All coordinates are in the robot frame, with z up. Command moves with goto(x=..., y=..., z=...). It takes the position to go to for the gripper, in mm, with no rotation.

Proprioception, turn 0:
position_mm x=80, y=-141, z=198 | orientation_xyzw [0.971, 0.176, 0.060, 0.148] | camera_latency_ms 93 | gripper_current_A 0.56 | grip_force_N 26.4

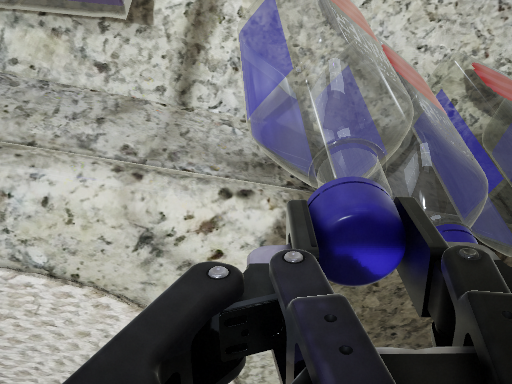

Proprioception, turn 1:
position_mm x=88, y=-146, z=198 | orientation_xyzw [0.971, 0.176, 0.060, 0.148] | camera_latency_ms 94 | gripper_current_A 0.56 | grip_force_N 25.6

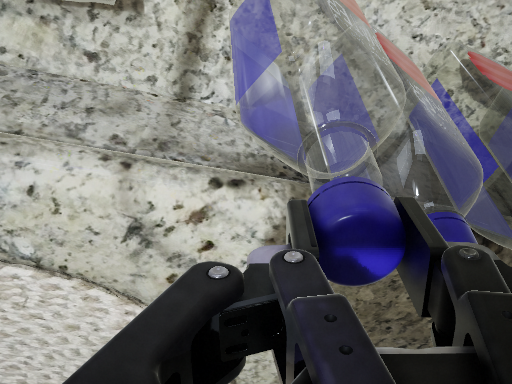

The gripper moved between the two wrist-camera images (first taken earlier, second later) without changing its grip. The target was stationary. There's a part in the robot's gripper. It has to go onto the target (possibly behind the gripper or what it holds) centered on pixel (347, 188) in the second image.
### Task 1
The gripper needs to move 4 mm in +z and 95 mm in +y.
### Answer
goto(x=88, y=-51, z=202)

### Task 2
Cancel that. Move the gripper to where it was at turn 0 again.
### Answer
goto(x=80, y=-141, z=198)
